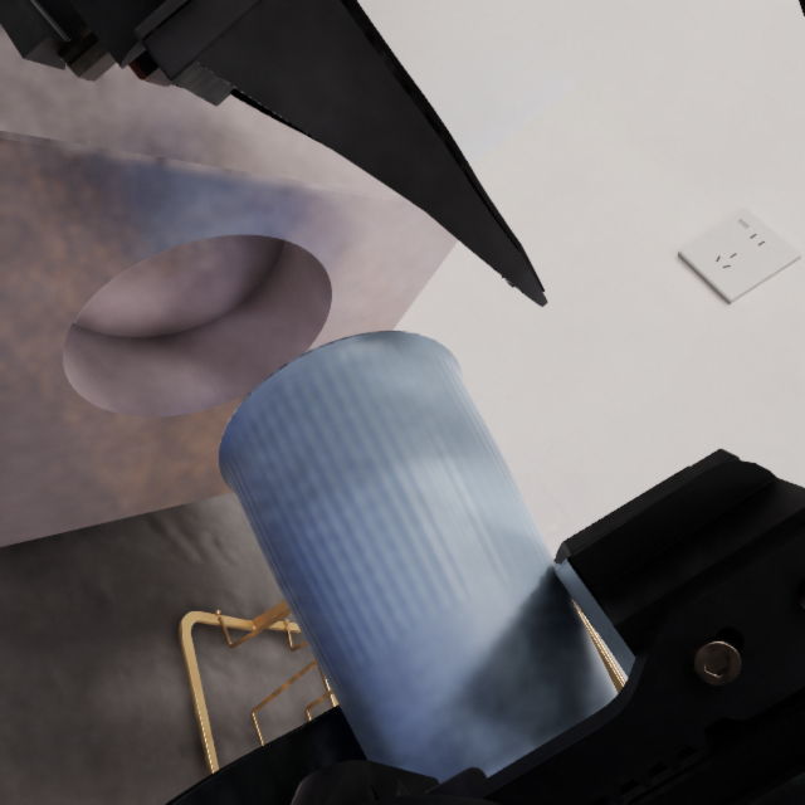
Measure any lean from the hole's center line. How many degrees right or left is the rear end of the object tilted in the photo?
3° left.
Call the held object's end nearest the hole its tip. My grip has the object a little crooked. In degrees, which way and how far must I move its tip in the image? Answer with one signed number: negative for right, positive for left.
3°
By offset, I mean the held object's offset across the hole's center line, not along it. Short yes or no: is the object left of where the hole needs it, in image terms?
No
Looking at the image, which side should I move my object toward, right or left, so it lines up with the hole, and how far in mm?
Left, 26 mm
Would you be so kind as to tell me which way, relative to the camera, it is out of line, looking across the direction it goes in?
Away from the camera
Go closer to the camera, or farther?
Closer.
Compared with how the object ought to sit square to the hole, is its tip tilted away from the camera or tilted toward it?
Away from the camera
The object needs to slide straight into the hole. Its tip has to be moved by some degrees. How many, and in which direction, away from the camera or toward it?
12 degrees, toward the camera.
